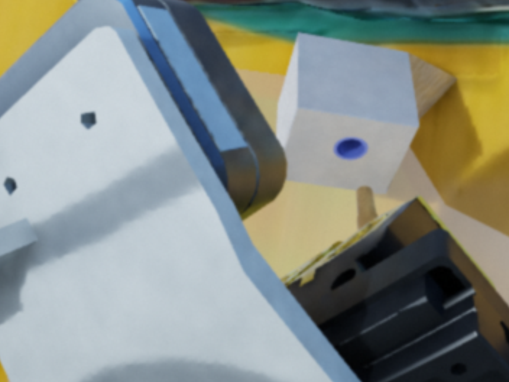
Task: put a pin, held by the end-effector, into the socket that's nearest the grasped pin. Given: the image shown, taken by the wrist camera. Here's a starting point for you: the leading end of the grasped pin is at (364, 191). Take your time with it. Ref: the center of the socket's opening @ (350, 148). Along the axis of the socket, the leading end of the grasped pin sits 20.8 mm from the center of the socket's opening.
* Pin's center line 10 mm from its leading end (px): (366, 210)
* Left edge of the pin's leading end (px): (355, 192)
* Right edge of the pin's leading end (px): (372, 190)
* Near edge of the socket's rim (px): (350, 139)
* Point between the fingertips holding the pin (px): (366, 242)
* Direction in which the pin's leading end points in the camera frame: [0.04, -0.45, 0.89]
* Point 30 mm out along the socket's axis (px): (353, 218)
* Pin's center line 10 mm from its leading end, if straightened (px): (365, 216)
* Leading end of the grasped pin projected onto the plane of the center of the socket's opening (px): (361, 143)
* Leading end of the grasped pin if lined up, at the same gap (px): (352, 196)
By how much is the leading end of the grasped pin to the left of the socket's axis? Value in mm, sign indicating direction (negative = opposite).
-4
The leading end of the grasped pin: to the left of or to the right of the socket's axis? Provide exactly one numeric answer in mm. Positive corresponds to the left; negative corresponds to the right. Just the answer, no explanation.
-4
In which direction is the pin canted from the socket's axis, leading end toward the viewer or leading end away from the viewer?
Away
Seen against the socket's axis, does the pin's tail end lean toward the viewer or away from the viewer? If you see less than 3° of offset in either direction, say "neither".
Toward
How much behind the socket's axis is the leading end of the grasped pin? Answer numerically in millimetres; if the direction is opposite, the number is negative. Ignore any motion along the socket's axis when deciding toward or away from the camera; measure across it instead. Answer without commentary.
-2
